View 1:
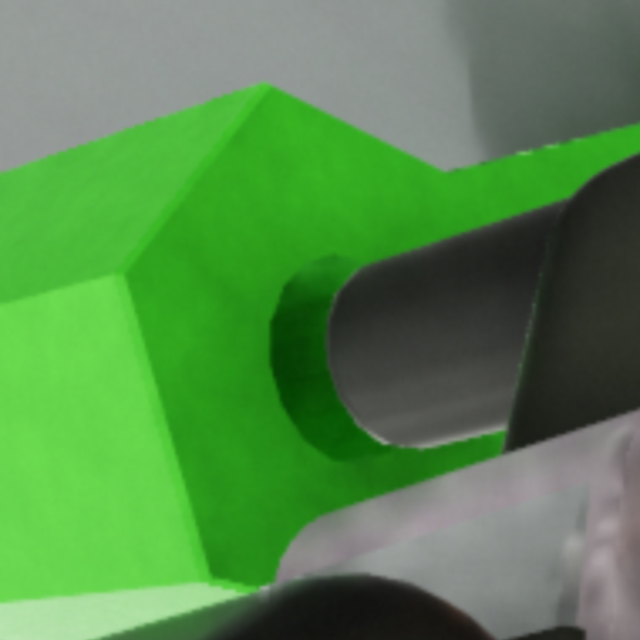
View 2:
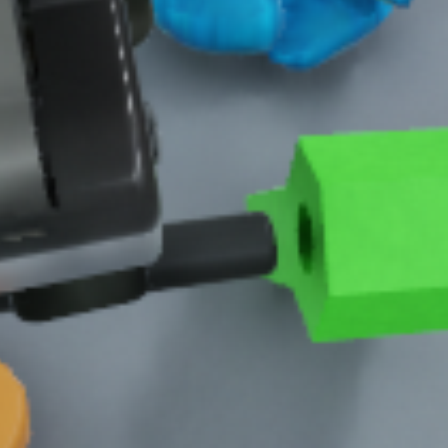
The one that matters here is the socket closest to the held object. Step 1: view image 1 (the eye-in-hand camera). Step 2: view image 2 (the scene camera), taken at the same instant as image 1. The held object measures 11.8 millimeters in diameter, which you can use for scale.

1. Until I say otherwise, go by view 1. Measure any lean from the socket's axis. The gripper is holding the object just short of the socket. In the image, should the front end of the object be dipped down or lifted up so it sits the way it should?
up
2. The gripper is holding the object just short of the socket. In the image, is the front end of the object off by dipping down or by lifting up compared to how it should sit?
down
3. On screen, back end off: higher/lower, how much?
Higher, 3°
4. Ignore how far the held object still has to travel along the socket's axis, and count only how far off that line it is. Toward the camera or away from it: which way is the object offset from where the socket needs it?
Toward
